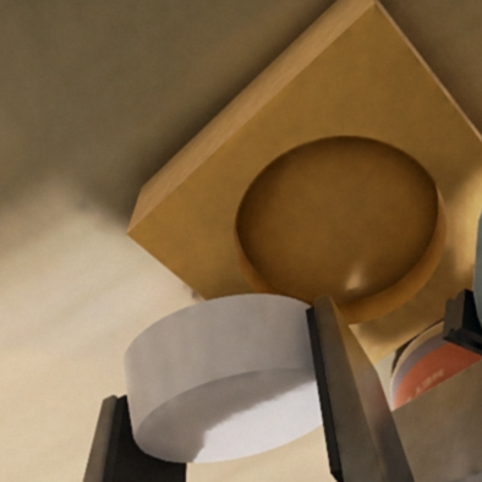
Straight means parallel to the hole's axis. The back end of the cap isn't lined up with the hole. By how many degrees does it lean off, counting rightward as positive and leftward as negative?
+12°
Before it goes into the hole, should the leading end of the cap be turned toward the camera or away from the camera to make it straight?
away
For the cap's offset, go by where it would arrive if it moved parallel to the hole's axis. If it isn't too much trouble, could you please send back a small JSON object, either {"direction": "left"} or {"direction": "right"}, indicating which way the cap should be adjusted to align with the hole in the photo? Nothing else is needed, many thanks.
{"direction": "right"}
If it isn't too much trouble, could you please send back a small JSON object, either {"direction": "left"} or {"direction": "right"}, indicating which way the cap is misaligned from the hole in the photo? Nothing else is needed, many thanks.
{"direction": "left"}
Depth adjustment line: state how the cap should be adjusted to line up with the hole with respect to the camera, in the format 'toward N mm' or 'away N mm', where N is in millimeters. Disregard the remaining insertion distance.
toward 23 mm
